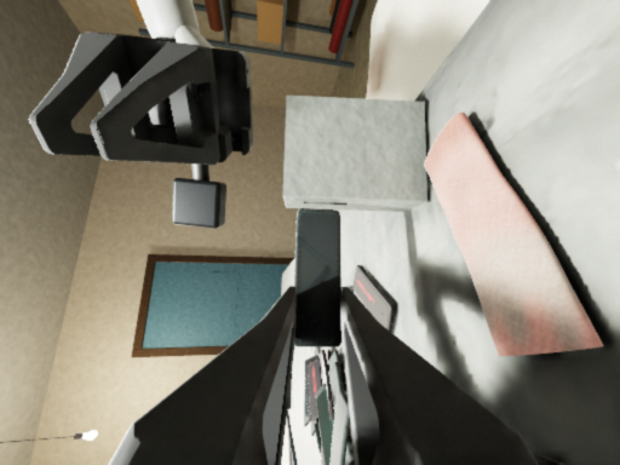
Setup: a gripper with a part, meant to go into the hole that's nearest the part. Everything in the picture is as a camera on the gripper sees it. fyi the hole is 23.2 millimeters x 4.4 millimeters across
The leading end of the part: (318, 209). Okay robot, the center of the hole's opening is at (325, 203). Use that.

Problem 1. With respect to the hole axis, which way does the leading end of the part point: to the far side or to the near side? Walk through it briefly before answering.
If it were straight, the part would be seen about 78° from end-on
It's seen about 68° from end-on
Its rear end leans 78 - 68 = 10° to the near side, so its leading end points to the far side
Answer: Far side
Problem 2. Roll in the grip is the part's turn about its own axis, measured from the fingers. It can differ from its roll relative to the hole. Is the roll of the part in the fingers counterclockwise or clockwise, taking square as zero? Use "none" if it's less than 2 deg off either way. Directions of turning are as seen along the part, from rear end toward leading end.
Clockwise
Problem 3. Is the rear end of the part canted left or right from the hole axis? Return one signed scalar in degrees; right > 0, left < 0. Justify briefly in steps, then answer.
Leading end at (318, 209)
50 mm back along its center line: (317, 310)
If it were straight, that would be at (316, 308)
The difference has a component of 0.8 px right
At about 2.09 px/mm, that's 0.8 / 2.09 = 0.4 mm
Its rear end leans asin(0.4 / 50) = 0° that way
Answer: 0
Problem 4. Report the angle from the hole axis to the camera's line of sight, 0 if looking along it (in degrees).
77 deg
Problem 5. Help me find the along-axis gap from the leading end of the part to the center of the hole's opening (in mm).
4.2 mm
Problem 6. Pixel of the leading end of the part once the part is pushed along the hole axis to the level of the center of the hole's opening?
(318, 201)
